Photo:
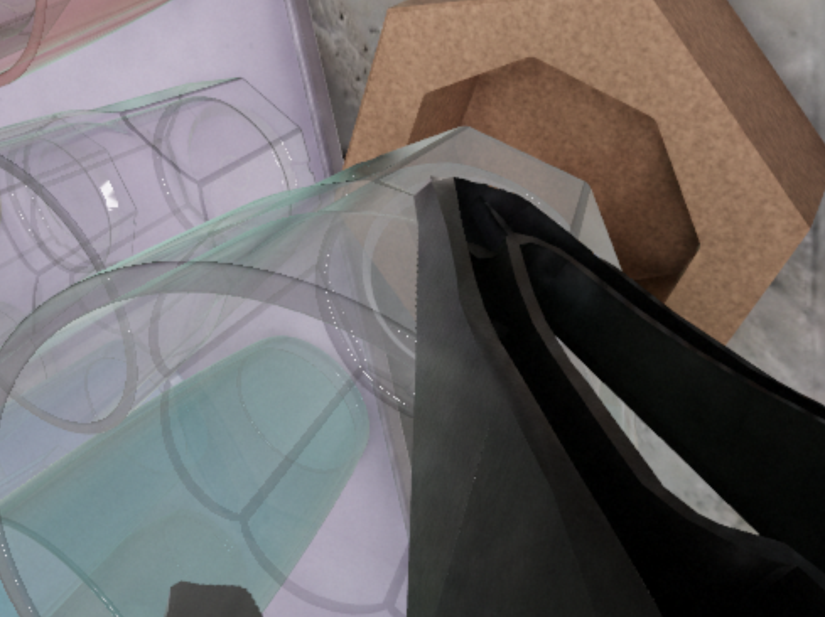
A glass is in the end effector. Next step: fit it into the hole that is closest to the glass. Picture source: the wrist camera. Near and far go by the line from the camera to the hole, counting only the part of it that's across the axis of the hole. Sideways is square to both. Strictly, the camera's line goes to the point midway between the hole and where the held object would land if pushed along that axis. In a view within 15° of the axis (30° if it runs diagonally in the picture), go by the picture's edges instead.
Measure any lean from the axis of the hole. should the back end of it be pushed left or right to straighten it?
left
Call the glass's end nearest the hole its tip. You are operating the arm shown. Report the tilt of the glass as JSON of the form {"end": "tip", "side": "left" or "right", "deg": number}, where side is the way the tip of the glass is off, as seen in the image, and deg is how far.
{"end": "tip", "side": "left", "deg": 5.2}
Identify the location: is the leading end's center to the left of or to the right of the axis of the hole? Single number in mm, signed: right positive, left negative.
-0.1
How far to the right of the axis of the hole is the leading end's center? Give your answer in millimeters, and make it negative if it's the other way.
-0.1
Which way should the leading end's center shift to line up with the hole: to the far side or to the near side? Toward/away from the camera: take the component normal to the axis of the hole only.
near side
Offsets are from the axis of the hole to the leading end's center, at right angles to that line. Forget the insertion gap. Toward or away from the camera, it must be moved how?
Toward the camera
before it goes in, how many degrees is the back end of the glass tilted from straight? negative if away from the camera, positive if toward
+12.0°
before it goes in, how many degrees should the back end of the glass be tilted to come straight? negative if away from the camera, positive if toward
-12.0°
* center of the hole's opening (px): x=531, y=216
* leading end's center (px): x=466, y=281
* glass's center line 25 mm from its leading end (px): x=430, y=337
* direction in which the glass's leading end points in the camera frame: [0.35, -0.35, 0.87]
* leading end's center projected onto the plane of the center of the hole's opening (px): x=522, y=225
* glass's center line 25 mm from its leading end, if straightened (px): x=405, y=344
